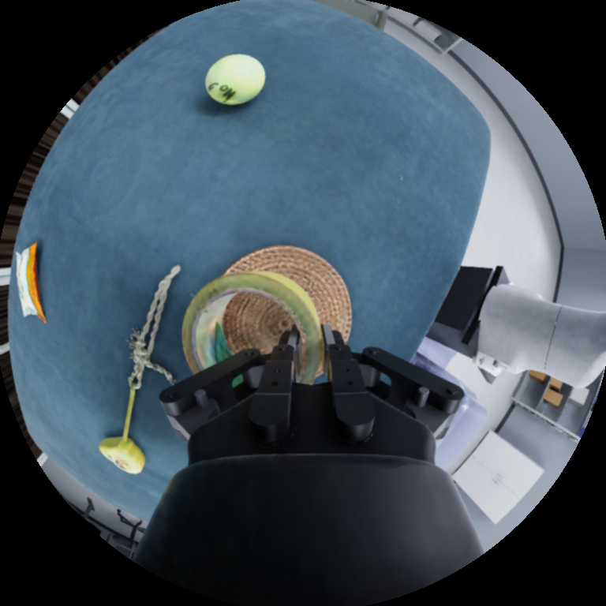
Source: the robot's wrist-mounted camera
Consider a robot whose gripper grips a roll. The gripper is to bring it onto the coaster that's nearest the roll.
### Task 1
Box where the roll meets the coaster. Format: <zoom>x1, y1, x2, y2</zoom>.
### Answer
<zoom>80, 120, 410, 450</zoom>
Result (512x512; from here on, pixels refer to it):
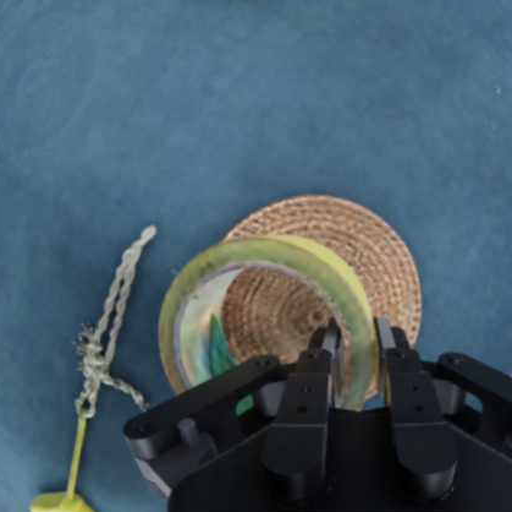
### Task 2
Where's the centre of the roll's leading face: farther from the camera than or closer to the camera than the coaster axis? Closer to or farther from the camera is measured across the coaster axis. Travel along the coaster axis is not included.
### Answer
Closer
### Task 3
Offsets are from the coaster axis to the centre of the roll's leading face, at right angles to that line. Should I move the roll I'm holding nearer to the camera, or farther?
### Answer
I should move it farther.
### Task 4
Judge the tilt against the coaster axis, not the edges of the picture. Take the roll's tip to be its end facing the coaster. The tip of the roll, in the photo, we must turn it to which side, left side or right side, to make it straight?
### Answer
left
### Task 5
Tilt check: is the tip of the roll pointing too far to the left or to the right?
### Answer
right
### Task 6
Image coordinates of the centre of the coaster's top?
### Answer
(312, 315)
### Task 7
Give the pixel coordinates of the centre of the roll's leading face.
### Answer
(282, 324)
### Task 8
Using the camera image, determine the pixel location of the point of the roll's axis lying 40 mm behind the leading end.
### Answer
(263, 349)
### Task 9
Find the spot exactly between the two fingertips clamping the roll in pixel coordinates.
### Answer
(358, 341)
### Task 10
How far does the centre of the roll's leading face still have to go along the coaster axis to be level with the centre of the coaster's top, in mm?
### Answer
Hard to tell from this far: probably 16 to 39 mm. A closer look would settle it.
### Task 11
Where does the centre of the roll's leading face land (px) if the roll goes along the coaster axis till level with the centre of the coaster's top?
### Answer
(282, 311)
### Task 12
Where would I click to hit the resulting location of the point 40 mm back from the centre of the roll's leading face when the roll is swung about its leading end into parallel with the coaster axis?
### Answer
(282, 350)
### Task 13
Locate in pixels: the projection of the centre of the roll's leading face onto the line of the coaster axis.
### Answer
(317, 328)
